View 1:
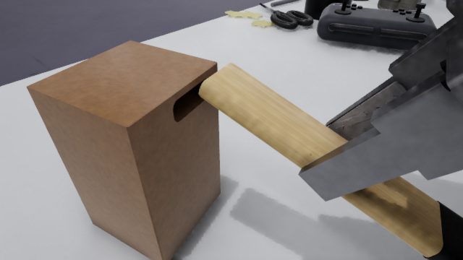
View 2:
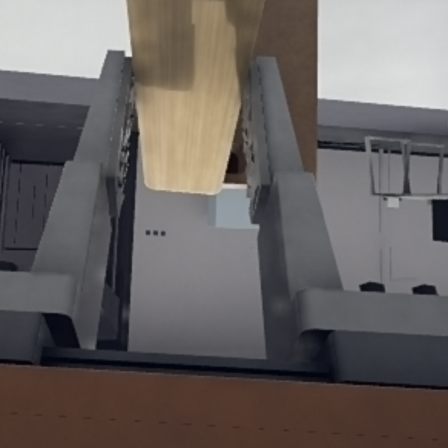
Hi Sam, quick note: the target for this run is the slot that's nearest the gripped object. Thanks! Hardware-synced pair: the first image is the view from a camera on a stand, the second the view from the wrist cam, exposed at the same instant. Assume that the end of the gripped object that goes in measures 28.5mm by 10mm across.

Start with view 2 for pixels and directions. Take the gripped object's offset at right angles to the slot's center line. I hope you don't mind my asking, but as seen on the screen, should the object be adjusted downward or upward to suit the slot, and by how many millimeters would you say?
Upward, 9 mm
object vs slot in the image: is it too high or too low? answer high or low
low
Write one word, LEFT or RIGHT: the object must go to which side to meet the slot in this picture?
RIGHT
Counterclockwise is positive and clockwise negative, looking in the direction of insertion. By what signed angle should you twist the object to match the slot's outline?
+2.1°
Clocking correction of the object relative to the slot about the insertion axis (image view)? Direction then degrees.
CCW 2.1 deg
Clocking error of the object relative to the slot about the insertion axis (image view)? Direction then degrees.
CW 2.1 deg
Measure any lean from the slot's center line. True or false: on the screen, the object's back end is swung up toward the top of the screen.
True
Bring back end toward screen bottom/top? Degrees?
Toward screen bottom, 21.4°
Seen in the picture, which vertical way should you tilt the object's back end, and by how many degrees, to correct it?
Down, 21.4°
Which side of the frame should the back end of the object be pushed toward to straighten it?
Left
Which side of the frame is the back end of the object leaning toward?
Right
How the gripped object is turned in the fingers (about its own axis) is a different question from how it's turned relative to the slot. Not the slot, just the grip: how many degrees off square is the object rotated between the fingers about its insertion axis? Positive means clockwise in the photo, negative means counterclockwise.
2.5°
